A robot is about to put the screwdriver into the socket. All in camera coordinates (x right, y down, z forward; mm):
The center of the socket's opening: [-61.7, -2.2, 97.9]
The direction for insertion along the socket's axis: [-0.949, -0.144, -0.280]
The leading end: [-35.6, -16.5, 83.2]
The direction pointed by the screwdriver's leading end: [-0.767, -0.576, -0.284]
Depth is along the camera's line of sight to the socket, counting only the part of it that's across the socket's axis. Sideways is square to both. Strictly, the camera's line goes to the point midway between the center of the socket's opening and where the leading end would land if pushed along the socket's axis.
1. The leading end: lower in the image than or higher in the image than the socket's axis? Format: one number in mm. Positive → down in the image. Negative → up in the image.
-18.4

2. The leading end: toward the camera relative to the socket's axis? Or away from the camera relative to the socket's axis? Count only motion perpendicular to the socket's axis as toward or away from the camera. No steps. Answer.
toward

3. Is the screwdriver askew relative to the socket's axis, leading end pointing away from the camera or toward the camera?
toward

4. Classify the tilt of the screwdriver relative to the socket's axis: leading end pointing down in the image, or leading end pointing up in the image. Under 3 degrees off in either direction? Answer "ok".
up
